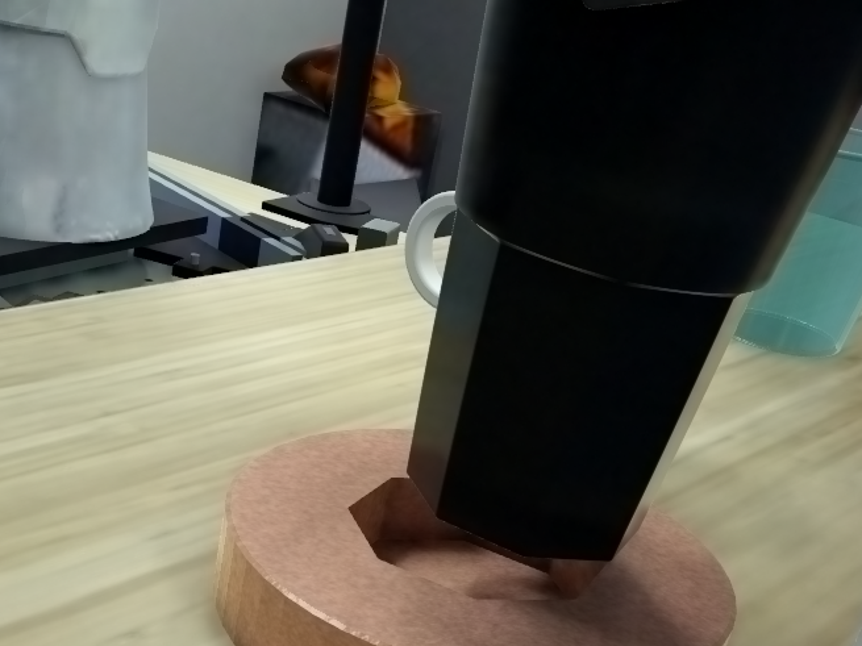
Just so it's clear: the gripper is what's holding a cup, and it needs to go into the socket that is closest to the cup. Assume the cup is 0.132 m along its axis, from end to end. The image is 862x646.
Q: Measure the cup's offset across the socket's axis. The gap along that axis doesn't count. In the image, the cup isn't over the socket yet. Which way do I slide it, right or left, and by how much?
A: Left, 8 mm
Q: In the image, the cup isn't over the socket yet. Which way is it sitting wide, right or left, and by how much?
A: Right, 8 mm
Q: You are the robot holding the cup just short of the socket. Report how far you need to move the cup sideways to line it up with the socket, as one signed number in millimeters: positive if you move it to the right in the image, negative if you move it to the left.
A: -8 mm
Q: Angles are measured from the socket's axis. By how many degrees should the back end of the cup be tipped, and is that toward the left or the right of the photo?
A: 3°, toward the left.
